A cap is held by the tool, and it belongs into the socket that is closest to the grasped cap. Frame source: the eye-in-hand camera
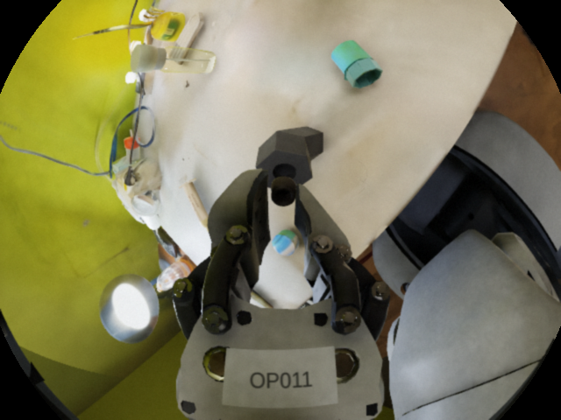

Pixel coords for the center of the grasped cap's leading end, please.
(283,187)
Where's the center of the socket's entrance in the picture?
(284,172)
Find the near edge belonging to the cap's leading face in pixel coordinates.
(283,176)
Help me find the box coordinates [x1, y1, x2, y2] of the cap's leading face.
[270, 176, 296, 197]
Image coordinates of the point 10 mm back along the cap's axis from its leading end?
(283,195)
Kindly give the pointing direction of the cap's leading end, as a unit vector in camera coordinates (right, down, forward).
[0.03, -0.63, 0.78]
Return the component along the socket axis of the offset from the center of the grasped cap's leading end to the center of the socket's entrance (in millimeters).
17.9 mm
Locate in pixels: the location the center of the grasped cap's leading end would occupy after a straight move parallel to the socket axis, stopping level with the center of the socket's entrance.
(283,169)
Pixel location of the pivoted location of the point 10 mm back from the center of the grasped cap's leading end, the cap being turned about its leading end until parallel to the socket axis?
(283,198)
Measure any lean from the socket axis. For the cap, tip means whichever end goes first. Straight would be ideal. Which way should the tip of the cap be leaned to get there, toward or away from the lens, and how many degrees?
Toward the lens, 13°
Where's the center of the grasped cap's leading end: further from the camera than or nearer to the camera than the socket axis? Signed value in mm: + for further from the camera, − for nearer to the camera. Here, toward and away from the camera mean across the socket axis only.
-3.4
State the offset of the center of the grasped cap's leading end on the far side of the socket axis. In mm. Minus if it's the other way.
-3.4
